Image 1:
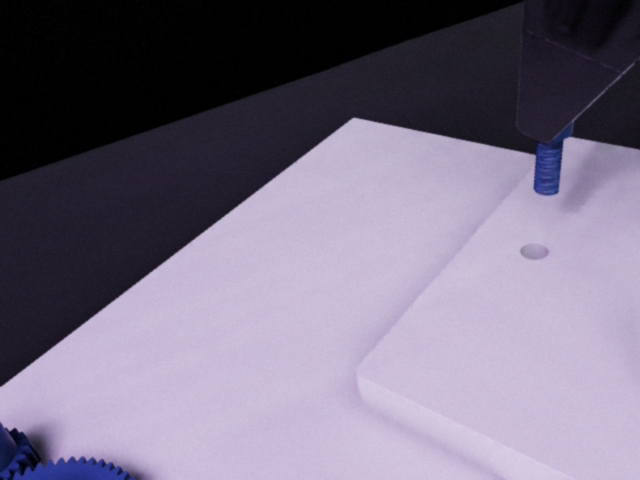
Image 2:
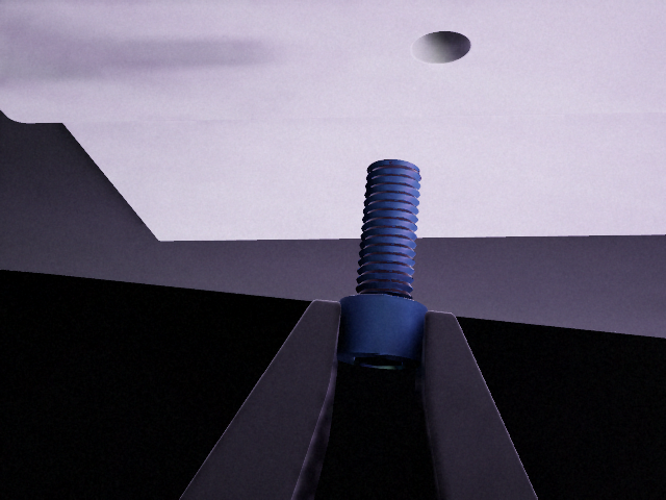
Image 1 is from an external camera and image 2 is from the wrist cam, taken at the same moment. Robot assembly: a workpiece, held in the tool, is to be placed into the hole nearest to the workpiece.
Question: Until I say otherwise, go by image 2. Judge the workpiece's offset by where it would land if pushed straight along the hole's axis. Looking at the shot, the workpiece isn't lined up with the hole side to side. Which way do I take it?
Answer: Right
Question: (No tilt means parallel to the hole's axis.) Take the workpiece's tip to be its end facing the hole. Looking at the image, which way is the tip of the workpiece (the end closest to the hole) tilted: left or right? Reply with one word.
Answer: right
